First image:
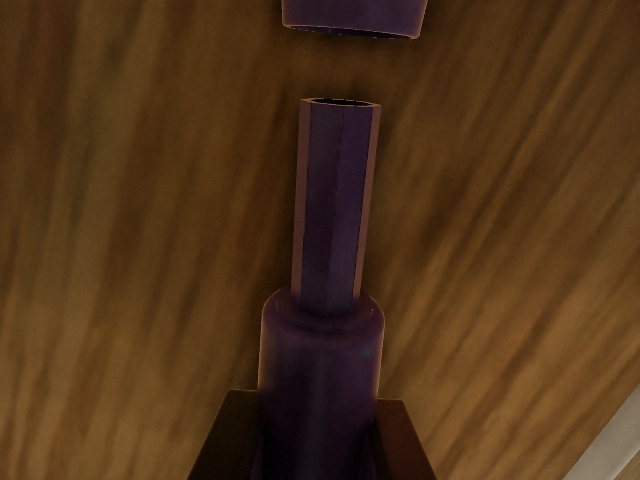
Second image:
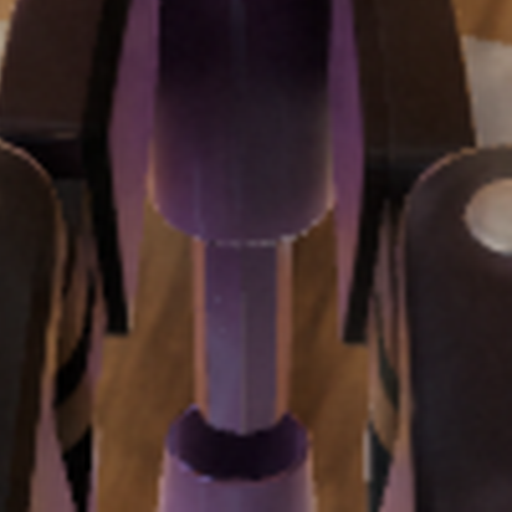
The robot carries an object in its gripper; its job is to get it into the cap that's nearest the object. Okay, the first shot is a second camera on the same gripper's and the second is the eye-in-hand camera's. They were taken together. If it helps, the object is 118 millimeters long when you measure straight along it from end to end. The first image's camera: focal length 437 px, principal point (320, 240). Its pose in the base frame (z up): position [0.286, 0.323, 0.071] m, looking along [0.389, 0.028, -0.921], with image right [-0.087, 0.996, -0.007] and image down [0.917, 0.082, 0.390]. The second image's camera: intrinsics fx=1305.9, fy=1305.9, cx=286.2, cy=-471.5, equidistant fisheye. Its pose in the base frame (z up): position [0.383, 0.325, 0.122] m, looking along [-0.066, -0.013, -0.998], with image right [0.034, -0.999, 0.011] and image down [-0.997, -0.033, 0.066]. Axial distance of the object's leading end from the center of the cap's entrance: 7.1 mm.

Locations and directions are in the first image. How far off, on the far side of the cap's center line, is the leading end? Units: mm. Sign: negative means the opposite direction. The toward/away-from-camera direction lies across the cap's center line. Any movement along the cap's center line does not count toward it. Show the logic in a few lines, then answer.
The first image: leading end at (340, 102), cap at (350, 32)
The second image: leading end at (242, 404), cap at (238, 439)
Let g be the gap along the axis, d the offset away from the first image's camera, and s the offset to the right in the first image
s ≈ -0.2 mm
In the first image it looks 7.0 mm out along the axis: 1.0 g + 0.05 d = 7.0
In the second image it looks 3.7 mm out along the axis: 0.72 g + 0.69 d - 0.03 s = 3.7
Solving: g = 7.1 mm, d = -2.1 mm
Final answer: -2.1
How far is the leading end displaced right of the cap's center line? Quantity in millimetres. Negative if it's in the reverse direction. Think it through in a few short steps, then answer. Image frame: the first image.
Leading end at (340, 102), cap at (350, 32)
Gap along the axis ≈ 7.1 mm
Pushed straight in, it lands at (348, 31)
Its miss has a component of 2.3 px left
Scale that way ≈ 9.36 px/mm
Offset = 2.3 / 9.36 = 0.2 mm
Final answer: -0.2
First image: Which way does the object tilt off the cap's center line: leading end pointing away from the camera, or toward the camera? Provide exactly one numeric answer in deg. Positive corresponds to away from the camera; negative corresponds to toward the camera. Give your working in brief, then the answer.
Leading end at (340, 102)
50 mm back along its center line: (312, 441)
If it were straight, that would be at (307, 436)
The difference has a component of 4.3 px toward the camera
At about 5.22 px/mm, that's 4.3 / 5.22 = 0.8 mm
Its back end leans asin(0.8 / 50) = 1° that way, so its leading end points away from the camera
Final answer: 1
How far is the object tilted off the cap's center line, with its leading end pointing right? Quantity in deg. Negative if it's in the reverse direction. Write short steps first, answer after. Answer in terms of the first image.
Leading end at (340, 102)
50 mm back along its center line: (312, 441)
If it were straight, that would be at (307, 436)
The difference has a component of 6.4 px right
At about 6.47 px/mm, that's 6.4 / 6.47 = 1.0 mm
Its back end leans asin(1.0 / 50) = 1° that way, so its leading end points left
Final answer: -1
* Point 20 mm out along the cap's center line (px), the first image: (332, 206)
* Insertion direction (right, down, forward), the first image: [0.09, -0.92, -0.39]
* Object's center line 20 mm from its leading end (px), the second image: (242, 252)
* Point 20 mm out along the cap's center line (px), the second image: (241, 296)
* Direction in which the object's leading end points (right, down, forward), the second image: [-0.01, 1.00, 0.08]
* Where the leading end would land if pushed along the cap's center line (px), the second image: (241, 452)
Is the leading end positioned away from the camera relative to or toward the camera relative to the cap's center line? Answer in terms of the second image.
Toward
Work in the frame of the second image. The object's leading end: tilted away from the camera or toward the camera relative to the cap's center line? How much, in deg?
Away, 1 deg
